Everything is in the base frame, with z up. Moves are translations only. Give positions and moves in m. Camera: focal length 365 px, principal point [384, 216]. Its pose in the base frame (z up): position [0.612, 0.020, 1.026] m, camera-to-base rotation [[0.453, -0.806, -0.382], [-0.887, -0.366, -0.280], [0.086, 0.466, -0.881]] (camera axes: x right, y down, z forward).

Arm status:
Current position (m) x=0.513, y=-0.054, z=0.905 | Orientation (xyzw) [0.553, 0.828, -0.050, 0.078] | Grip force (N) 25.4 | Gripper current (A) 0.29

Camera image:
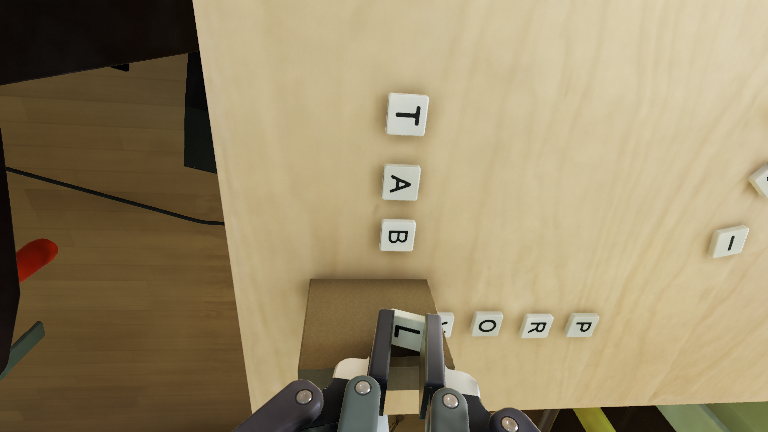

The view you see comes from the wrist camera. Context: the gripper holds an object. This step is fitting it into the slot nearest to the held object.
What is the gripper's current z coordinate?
0.905 m

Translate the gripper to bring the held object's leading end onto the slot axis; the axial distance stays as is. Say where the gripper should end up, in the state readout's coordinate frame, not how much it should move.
x=0.512, y=-0.052, z=0.905
